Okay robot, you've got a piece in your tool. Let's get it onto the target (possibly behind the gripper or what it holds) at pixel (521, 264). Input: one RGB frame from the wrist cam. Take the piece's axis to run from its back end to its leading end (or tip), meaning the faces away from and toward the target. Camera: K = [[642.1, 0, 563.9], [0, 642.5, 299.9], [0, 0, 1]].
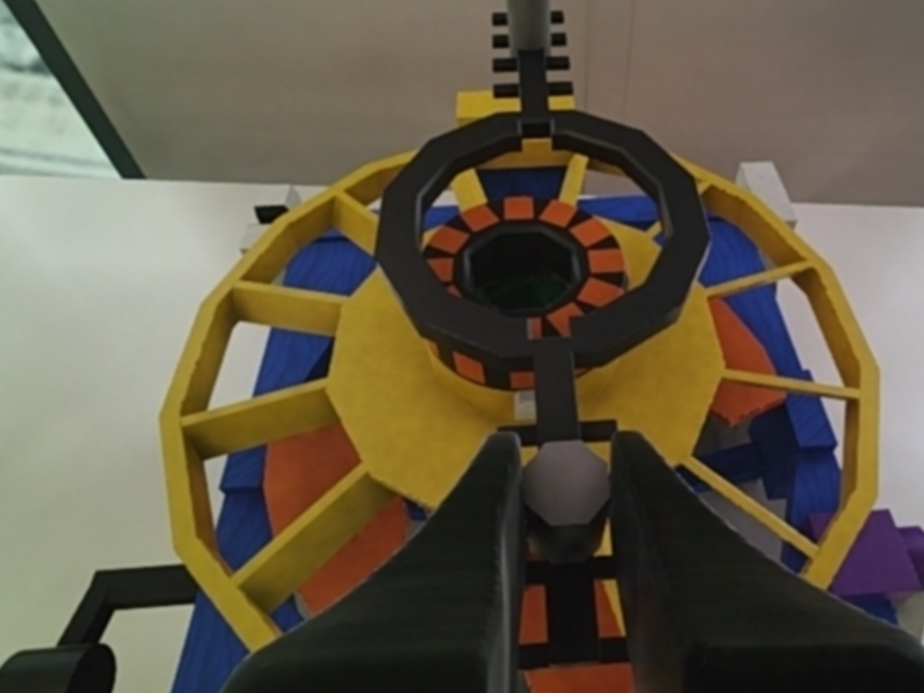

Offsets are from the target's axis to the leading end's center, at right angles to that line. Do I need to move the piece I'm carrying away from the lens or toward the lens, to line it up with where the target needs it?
I need to move it away from the lens.
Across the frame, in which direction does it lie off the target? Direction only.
right
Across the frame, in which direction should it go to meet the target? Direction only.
left
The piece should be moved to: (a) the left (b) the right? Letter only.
a
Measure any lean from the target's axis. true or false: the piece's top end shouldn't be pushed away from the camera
false
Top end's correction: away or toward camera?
away
